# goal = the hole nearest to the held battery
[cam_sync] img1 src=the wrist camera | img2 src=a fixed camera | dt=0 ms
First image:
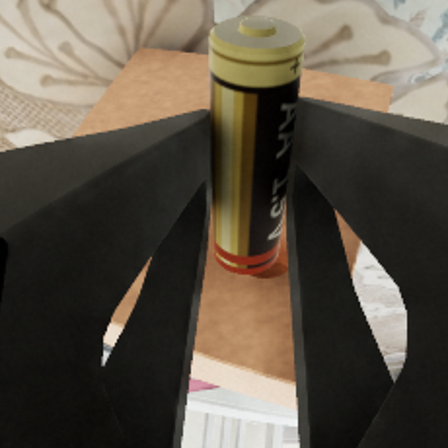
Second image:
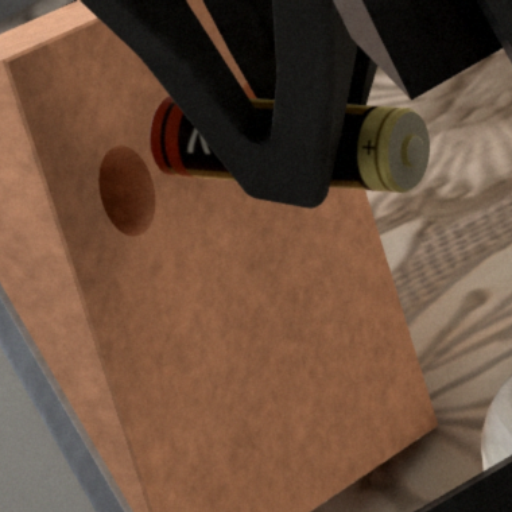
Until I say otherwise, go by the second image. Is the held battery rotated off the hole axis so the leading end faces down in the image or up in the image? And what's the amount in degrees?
14° up
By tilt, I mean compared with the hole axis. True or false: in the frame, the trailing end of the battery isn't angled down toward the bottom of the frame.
False
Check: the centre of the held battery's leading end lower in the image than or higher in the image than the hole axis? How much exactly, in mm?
7.9 mm higher
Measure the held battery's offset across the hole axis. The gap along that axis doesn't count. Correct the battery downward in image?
Yes
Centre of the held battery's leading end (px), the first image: (245, 251)
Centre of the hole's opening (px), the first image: (265, 248)
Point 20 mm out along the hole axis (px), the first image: (260, 200)
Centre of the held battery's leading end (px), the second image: (170, 134)
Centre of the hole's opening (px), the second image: (127, 191)
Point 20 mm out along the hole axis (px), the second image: (219, 170)
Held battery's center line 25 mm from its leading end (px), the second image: (290, 142)
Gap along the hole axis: 11.4 mm
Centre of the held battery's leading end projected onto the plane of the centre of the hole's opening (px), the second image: (118, 146)
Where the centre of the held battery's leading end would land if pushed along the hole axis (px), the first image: (250, 274)
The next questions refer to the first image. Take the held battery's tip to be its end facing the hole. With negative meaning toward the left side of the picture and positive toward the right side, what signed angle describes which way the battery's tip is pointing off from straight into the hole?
-9°
